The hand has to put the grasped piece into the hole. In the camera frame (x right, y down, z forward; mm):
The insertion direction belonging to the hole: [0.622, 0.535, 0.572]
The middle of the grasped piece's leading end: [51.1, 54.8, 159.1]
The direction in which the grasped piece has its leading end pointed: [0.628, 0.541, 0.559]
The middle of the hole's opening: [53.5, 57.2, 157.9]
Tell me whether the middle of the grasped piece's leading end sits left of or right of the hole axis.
Left

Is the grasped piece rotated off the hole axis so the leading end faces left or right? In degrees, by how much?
0 deg

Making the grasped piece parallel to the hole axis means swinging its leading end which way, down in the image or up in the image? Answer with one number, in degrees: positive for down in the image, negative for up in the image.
-1

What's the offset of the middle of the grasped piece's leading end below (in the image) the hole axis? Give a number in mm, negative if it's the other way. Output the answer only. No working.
-3
